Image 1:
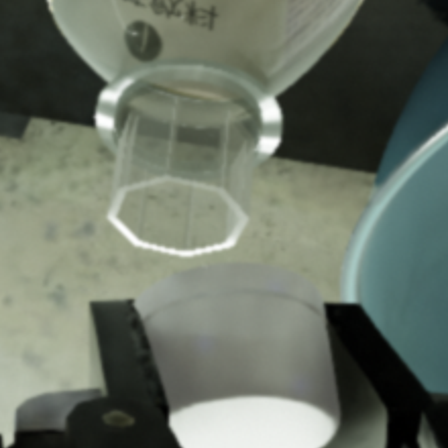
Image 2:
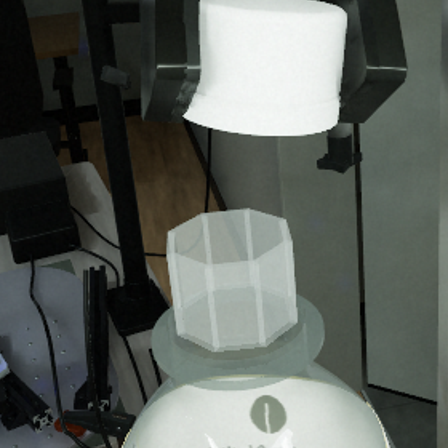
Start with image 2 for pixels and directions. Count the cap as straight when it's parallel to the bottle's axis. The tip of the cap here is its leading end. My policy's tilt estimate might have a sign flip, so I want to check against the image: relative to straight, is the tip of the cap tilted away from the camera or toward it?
The tip is tilted toward the camera.
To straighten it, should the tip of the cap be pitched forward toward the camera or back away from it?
The tip should be pitched back away from the camera.
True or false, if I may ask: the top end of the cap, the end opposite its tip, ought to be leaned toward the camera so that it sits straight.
True
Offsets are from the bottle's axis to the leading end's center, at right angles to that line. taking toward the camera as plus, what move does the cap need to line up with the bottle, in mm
+8 mm
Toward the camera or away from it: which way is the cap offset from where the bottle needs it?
Away
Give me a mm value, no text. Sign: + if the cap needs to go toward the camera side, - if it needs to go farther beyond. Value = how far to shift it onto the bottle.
8
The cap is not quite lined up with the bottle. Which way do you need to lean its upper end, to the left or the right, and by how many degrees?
To the left, 9.0°
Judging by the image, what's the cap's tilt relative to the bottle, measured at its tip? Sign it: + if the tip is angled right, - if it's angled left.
-9.0°
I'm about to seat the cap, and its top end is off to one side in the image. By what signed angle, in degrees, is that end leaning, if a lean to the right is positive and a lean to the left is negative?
9.0°
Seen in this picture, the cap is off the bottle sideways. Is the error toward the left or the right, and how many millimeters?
Toward the right, 7 mm
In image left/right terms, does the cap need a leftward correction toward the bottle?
Yes
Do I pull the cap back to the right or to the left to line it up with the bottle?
left
